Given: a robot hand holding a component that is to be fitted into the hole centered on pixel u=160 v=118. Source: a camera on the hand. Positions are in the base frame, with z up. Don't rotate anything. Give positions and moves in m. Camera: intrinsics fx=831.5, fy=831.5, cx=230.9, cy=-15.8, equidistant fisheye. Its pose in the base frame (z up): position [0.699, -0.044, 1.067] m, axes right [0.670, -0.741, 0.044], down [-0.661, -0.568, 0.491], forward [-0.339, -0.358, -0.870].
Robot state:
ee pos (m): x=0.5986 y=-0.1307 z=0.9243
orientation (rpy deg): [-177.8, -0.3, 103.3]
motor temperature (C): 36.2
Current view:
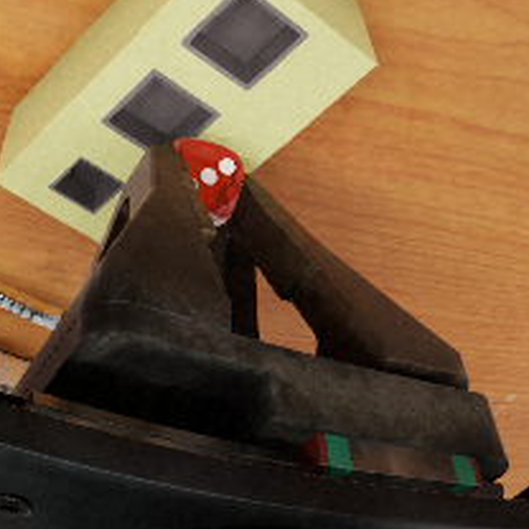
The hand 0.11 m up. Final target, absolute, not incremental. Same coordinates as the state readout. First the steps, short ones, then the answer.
Now at x=0.5986 y=-0.1307 z=0.9243
Move by x=0.0000 y=0.0000 z=0.1100
x: 0.5986 + 0.0000 = 0.5986
y: -0.1307 + 0.0000 = -0.1307
z: 0.9243 + 0.1100 = 1.0343
=> x=0.5986 y=-0.1307 z=1.0343

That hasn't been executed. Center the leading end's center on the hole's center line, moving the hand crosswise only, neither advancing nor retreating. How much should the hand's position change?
x=-0.0103 y=0.0062 z=0.0000
